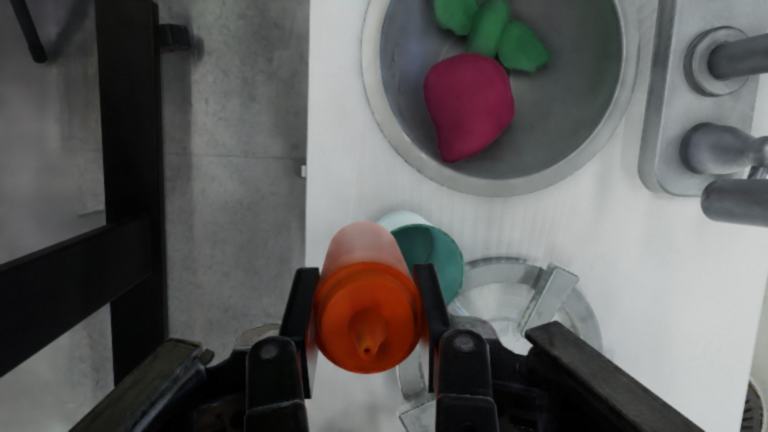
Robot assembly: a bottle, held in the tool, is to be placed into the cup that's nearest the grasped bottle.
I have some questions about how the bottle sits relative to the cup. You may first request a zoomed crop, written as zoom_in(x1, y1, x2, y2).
zoom_in(180, 52, 560, 432)
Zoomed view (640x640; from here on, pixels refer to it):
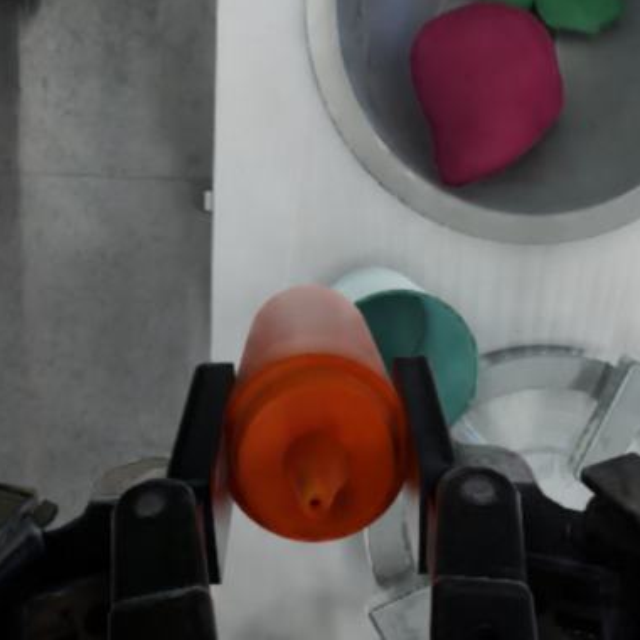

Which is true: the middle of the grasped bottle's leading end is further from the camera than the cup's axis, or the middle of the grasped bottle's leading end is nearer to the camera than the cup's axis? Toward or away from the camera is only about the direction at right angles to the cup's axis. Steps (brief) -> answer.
Leading end at (309, 343), cup at (398, 371)
Gap along the axis ≈ 1.9 mm
Pushed straight in, it lands at (308, 342)
Its miss has a component of 54.4 px nearer to the camera
Scale that way ≈ 3.42 px/mm
Offset = 54.4 / 3.42 = 15.9 mm
Answer: Nearer

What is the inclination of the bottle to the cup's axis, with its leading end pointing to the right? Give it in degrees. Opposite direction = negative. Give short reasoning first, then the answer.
Leading end at (309, 343)
50 mm back along its center line: (312, 395)
If it were straight, that would be at (315, 400)
The difference has a component of 1.5 px to the left
At about 4.59 px/mm, that's 1.5 / 4.59 = 0.3 mm
Its back end leans asin(0.3 / 50) = 0° that way
Answer: 0

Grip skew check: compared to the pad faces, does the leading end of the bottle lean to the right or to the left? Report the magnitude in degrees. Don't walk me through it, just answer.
1° left

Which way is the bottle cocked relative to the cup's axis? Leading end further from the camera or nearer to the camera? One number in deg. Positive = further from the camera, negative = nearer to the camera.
1

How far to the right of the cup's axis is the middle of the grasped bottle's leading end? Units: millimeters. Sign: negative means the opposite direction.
-21.7

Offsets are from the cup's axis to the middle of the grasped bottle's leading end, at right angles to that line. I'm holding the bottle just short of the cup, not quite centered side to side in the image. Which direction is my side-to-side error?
Leftward.
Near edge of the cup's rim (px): (376, 297)
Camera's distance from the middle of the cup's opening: 23.6 cm
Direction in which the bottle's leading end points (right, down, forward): [-0.06, -0.14, 0.99]
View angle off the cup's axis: 18°
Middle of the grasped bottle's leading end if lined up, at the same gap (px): (399, 373)
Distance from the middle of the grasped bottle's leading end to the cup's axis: 26.9 mm
